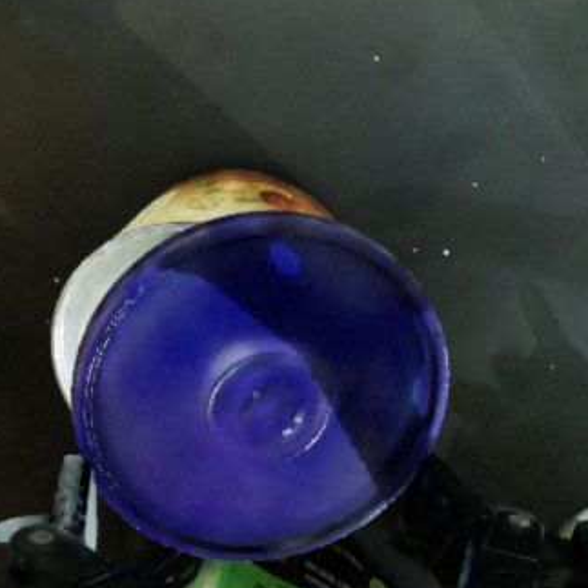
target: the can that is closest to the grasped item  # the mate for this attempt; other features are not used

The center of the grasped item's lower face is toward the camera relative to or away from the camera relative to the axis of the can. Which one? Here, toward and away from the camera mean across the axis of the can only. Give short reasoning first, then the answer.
Leading end at (264, 400), can at (195, 376)
Gap along the axis ≈ 19.4 mm
Pushed straight on, it lands at (276, 359)
Its miss has a component of 45.7 px toward the camera
Scale that way ≈ 3.19 px/mm
Offset = 45.7 / 3.19 = 14.3 mm
Answer: toward
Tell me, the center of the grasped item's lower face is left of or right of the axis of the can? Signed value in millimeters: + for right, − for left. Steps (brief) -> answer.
Leading end at (264, 400), can at (195, 376)
Gap along the axis ≈ 19.4 mm
Pushed straight on, it lands at (276, 359)
Its miss has a component of 68.9 px right
Scale that way ≈ 3.78 px/mm
Offset = 68.9 / 3.78 = 18.2 mm
Answer: 18.2
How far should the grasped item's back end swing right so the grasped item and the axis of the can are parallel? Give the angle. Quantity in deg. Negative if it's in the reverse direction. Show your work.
Leading end at (264, 400)
10 mm back along its center line: (272, 421)
If it were straight, that would be at (257, 424)
The difference has a component of 13.0 px right
At about 4.49 px/mm, that's 13.0 / 4.49 = 2.9 mm
Its back end leans asin(2.9 / 10) = 17° that way, so its leading end points left
Answer: -17
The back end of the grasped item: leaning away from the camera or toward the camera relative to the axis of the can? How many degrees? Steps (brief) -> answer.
Leading end at (264, 400)
10 mm back along its center line: (272, 421)
If it were straight, that would be at (257, 424)
The difference has a component of 7.1 px toward the camera
At about 3.67 px/mm, that's 7.1 / 3.67 = 1.9 mm
Its back end leans asin(1.9 / 10) = 11° that way, so its leading end points away from the camera
Answer: toward, 11°
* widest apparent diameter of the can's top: 316 px
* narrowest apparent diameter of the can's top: 262 px
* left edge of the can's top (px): (50, 320)
